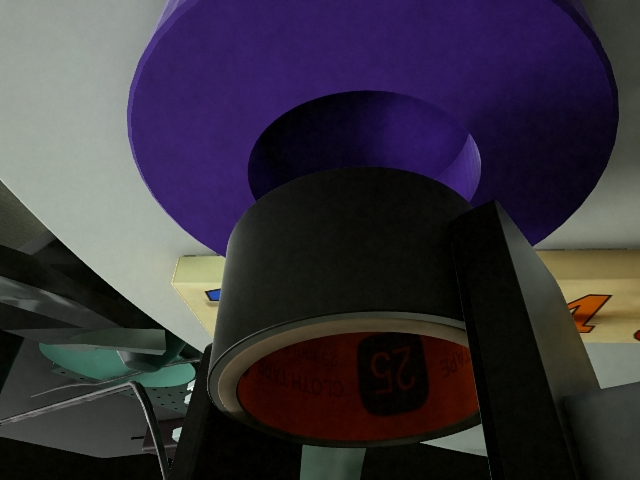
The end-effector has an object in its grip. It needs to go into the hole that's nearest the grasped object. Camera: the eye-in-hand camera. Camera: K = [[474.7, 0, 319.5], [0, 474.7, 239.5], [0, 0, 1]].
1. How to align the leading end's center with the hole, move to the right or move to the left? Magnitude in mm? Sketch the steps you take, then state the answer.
Leading end at [353, 263], hole at [361, 184]
Gap along the axis ≈ 19.6 mm
Pushed straight in, it lands at [355, 182]
Its miss has a component of 5.1 px to the left
Scale that way ≈ 4.85 px/mm
Offset = 5.1 / 4.85 = 1.1 mm
Answer: Right, 1.1 mm

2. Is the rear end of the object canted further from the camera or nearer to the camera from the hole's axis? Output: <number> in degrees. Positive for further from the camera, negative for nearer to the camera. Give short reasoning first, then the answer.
If it were straight, the object would be seen about 58° from end-on
It's seen about 51° from end-on
Its rear end leans 58 - 51 = 7° nearer to the camera, so its leading end points further from the camera
Answer: -7

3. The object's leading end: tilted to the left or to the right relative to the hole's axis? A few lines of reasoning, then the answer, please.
Leading end at [353, 263]
20 mm back along its center line: [360, 364]
If it were straight, that would be at [351, 370]
The difference has a component of 8.7 px to the right
At about 6.4 px/mm, that's 8.7 / 6.4 = 1.4 mm
Its rear end leans asin(1.4 / 20) = 4° that way, so its leading end points to the left
Answer: Left
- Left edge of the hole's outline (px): [247, 183]
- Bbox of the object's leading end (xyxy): [227, 163, 485, 329]
